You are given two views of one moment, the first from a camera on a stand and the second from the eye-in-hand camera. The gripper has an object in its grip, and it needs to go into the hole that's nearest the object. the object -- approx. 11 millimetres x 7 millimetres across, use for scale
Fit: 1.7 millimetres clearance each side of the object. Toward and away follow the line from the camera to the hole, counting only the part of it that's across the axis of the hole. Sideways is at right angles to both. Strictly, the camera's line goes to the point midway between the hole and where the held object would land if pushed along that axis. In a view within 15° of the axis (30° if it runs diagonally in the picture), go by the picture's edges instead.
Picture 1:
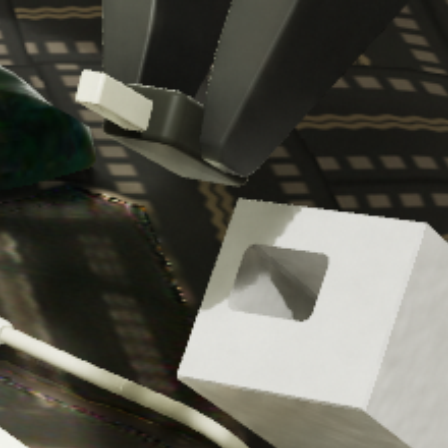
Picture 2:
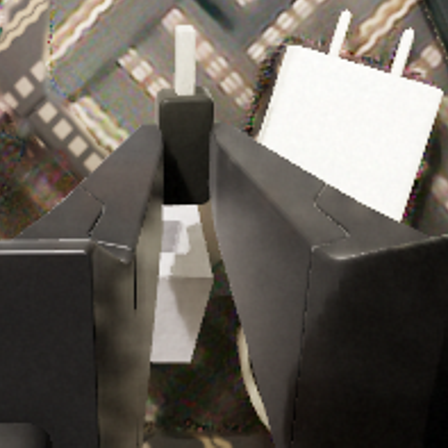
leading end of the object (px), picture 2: (182,197)

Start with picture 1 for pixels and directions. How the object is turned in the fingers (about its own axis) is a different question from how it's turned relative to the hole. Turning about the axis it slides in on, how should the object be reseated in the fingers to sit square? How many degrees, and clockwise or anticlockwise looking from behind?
4 degrees clockwise

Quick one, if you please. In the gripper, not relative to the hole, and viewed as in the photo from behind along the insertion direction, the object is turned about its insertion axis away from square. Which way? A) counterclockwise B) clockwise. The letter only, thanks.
A
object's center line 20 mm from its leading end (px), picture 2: (184,110)
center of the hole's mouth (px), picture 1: (278,282)
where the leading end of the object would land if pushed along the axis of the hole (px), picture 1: (293,221)
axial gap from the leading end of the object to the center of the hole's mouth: 20.7 mm
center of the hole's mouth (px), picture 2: (158,235)

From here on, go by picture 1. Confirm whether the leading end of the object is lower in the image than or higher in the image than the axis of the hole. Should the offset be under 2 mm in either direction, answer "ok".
higher
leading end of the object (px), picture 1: (220,158)
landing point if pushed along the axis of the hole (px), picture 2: (166,267)
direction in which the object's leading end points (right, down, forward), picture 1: [0.37, 0.17, 0.91]
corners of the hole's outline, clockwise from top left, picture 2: (128,218), (184,220), (190,253), (130,251)

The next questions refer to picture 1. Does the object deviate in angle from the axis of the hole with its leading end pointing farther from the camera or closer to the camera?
farther

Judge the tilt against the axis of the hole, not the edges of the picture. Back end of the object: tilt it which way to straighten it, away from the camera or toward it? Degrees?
Away from the camera, 11°
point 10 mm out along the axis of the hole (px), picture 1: (243,253)

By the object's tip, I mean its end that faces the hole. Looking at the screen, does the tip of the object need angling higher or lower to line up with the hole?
Lower

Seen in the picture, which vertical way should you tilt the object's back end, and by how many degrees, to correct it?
Up, 5°
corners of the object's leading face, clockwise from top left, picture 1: (191,127), (262,139), (250,189), (179,177)
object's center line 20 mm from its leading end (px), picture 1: (153,119)

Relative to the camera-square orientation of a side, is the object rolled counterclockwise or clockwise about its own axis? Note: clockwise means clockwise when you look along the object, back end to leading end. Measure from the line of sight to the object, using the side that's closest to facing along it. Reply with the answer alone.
counterclockwise

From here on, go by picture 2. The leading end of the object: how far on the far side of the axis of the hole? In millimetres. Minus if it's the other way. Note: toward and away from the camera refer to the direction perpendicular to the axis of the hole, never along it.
-8.6

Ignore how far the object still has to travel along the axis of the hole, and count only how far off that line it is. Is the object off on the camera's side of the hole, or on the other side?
the camera's side
